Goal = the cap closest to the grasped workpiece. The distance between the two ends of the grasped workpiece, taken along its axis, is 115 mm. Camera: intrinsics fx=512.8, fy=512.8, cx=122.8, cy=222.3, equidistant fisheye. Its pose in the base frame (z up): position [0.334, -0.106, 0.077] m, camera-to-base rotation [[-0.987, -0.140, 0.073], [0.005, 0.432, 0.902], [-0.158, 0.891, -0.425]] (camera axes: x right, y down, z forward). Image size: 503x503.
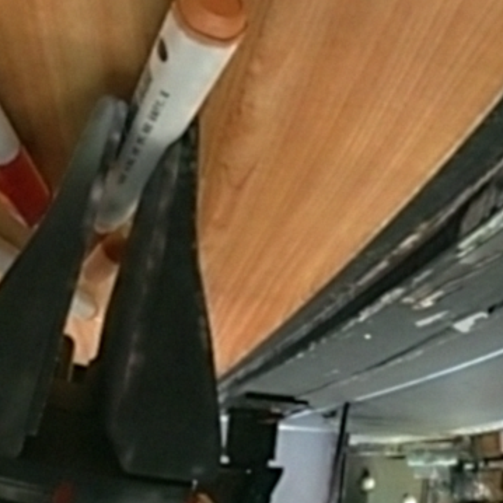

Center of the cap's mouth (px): (117, 248)
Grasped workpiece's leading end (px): (98, 231)
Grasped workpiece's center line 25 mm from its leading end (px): (111, 206)
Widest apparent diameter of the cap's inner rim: 29 px
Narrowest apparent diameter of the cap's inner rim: 26 px
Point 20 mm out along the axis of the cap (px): (135, 229)
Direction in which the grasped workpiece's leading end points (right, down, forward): [-0.20, 0.33, 0.92]
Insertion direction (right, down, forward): [-0.32, 0.36, 0.88]
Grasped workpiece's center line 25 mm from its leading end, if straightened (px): (121, 203)
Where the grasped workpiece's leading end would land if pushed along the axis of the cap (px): (92, 239)

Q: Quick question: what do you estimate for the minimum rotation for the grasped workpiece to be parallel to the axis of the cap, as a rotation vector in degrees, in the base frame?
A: [4, -1, -6]

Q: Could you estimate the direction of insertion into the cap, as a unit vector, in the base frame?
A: [0.33, 0.95, 0.00]

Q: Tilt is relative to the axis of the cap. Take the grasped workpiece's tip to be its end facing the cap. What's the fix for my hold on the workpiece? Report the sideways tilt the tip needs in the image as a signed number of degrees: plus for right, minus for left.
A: -7°

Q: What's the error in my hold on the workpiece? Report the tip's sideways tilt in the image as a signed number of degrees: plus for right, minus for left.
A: 7°

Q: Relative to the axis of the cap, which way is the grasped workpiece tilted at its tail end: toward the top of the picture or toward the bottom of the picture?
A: Down

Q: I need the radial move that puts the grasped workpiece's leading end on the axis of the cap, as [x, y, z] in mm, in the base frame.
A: [-9.3, 3.2, 0.8]

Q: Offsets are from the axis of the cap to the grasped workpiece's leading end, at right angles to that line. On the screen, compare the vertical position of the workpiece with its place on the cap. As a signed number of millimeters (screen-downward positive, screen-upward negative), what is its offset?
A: -2.4 mm

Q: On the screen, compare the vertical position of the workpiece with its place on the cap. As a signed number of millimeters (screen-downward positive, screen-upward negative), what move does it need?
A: +2.4 mm

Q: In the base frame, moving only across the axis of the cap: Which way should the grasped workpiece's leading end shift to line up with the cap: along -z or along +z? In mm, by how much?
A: 0.8 mm +z
